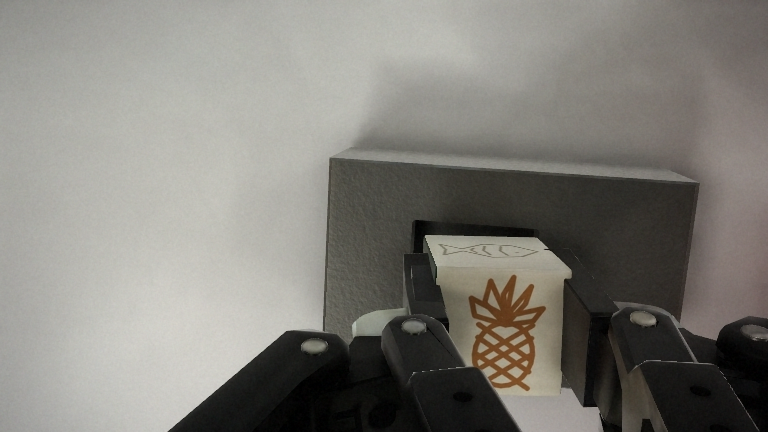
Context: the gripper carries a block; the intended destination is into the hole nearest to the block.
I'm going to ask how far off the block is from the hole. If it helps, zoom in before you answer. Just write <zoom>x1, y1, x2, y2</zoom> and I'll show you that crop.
<zoom>290, 132, 590, 432</zoom>
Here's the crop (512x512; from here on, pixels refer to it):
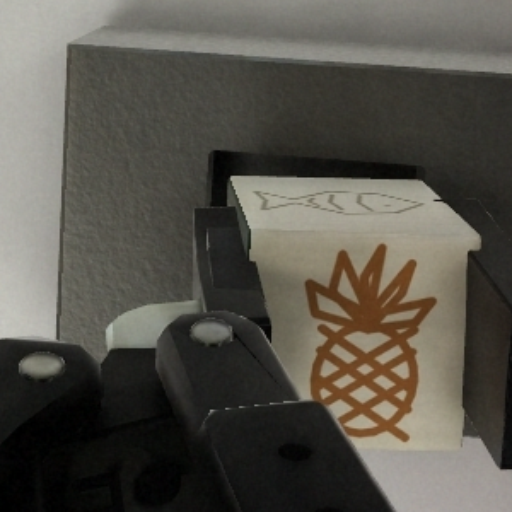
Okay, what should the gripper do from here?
Tilt the block's tail end 9° left, pivoting on its leading end. Shift the block 1.9 mm left. Then push it straight in.
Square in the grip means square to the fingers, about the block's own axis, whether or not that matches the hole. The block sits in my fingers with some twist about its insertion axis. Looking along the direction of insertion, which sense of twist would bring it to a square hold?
Counterclockwise
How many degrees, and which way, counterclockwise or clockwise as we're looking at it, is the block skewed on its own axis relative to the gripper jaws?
2 degrees clockwise
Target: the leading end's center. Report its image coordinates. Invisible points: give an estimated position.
[319, 271]
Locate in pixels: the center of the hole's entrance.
[307, 261]
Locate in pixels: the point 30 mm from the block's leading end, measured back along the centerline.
[358, 341]
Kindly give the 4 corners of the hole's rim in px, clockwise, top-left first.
[208, 149], [426, 166], [405, 372], [195, 352]
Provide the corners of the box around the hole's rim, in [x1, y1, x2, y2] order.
[195, 149, 426, 372]
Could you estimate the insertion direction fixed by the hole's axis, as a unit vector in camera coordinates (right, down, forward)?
[0.12, -0.18, 0.98]
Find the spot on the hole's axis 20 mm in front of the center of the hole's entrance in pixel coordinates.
[307, 300]
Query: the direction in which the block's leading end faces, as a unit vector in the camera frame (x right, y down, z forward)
[-0.04, -0.20, 0.98]
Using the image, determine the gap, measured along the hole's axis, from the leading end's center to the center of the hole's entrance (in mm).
6.5 mm
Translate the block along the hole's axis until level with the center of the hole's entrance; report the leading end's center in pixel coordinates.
[319, 259]
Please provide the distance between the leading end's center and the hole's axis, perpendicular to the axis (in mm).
1.9 mm
